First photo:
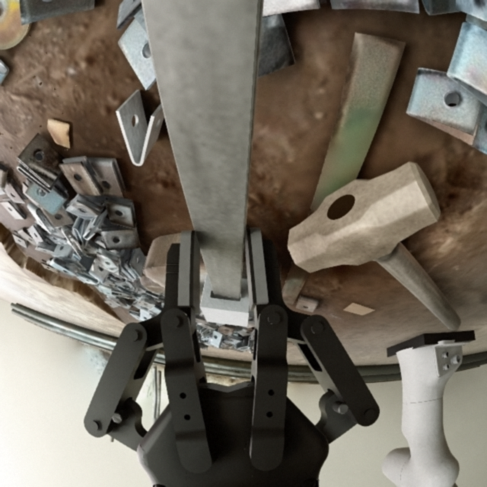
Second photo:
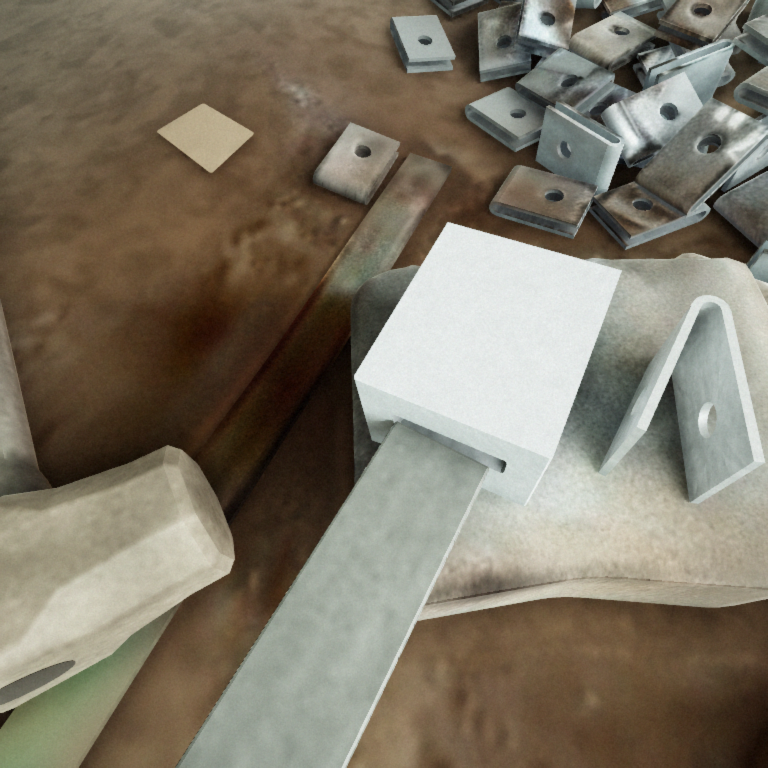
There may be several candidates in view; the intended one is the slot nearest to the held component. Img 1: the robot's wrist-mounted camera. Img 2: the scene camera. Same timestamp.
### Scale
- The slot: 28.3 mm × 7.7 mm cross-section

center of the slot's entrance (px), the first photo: (225, 295)
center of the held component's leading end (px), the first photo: (227, 294)
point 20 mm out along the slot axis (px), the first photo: (224, 287)
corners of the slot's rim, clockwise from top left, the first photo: (211, 290), (241, 293), (240, 301), (209, 297)
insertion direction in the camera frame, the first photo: [-0.01, 0.53, 0.85]
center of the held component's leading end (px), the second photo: (441, 446)
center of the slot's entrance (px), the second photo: (447, 443)
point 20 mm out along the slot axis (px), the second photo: (410, 521)
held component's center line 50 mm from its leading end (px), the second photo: (324, 655)
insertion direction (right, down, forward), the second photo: [0.45, -0.79, 0.41]
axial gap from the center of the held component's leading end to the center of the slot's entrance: 0.7 mm
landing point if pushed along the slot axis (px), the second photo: (442, 443)
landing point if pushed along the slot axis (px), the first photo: (227, 294)
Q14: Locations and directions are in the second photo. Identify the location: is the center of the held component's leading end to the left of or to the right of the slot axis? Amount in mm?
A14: left, 1.1 mm
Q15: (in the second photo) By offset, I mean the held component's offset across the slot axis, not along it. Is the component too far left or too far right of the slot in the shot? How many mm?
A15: Left, 1.1 mm
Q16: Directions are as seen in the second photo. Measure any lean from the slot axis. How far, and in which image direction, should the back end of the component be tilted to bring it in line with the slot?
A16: 3° to the right
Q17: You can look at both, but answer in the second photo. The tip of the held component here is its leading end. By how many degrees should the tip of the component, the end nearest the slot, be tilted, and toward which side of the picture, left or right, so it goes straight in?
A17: 3° to the left
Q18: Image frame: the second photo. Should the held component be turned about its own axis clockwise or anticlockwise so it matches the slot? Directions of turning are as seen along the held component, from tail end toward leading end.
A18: anticlockwise
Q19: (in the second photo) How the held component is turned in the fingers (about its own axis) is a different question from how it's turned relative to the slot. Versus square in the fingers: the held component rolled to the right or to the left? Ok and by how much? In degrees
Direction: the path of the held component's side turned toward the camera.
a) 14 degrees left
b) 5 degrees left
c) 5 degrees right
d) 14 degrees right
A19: d
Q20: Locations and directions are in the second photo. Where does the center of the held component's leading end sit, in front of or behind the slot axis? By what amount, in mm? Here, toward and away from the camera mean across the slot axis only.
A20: behind, 1.3 mm
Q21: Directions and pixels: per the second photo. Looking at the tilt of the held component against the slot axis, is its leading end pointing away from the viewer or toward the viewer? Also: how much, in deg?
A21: away, 6 degrees
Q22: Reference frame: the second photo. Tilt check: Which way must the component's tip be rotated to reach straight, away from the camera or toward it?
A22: The tip must be rotated 6° toward the camera.
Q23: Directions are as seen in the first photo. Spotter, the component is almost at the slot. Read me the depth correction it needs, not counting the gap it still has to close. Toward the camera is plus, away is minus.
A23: +0.7 mm
